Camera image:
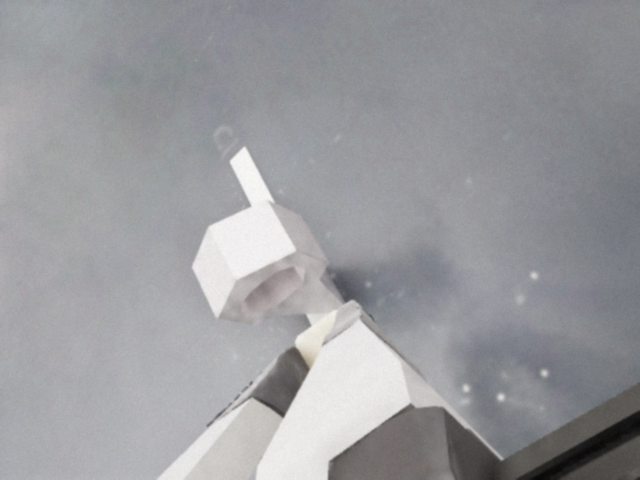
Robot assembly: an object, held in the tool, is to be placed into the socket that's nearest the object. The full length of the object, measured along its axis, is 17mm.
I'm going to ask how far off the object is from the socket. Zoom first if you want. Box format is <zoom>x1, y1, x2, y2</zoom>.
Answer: <zoom>210, 190, 410, 390</zoom>
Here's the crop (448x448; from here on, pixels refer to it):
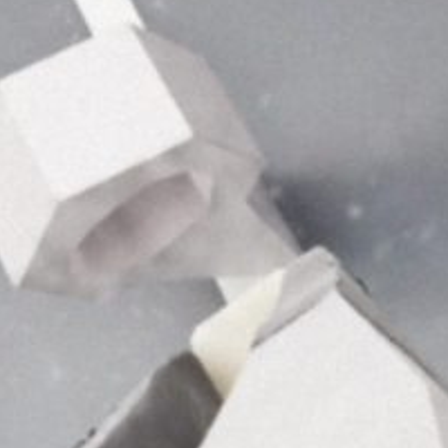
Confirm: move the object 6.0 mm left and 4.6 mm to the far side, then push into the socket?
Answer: Not yet. Tilt the object's back end 2.3° left and 13.3° to the near side, pivoting on its leading end. Then make that move, and guide it straight in.
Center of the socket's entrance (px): [143, 225]
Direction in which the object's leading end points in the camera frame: [-0.52, -0.82, 0.26]
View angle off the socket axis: 63.2°
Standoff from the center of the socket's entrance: 16.1 mm
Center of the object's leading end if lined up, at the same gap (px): [203, 337]
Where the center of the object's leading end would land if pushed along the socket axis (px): [179, 185]
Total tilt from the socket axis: 13.5°
